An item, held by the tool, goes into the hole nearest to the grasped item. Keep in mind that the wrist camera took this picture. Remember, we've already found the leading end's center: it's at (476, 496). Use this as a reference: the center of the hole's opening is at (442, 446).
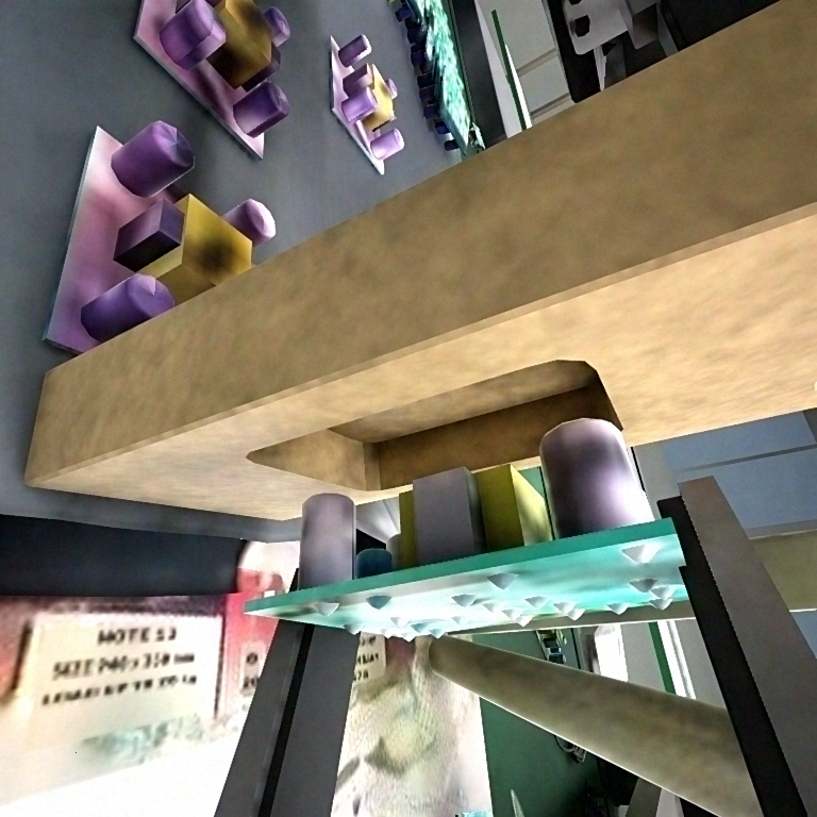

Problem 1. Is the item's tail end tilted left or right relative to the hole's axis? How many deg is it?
1 degree left
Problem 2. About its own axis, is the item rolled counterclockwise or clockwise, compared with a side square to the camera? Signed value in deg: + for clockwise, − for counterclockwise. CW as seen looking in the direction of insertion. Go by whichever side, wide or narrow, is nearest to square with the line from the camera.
-19
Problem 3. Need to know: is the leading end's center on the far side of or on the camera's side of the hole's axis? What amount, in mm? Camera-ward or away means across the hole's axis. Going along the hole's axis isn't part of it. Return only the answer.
5 mm to the far side
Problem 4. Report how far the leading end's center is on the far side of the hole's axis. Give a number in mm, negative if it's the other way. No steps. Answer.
5
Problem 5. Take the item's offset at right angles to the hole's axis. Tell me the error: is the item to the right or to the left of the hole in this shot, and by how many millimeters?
To the right, 4 millimeters
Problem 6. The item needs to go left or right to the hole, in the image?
Left
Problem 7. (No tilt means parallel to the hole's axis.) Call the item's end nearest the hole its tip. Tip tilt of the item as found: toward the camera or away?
As found, the tip is tilted 10° away from the camera.
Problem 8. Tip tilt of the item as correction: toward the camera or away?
As correction, the tip should be tilted 10° toward the camera.
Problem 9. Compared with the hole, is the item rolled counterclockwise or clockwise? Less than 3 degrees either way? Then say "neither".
neither
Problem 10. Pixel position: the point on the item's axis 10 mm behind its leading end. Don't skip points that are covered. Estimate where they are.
(485, 559)
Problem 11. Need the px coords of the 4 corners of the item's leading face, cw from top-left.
(289, 497), (613, 404), (645, 494), (400, 547)
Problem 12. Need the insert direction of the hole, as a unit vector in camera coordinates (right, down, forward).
[-0.10, -0.92, 0.37]
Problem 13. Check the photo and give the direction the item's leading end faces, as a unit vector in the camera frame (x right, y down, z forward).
[-0.06, -0.85, 0.53]
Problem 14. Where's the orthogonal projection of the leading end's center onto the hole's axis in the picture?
(448, 493)
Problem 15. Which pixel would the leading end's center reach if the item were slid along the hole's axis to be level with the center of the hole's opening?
(469, 451)
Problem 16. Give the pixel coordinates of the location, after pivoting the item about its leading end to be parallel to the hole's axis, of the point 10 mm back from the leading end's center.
(486, 560)
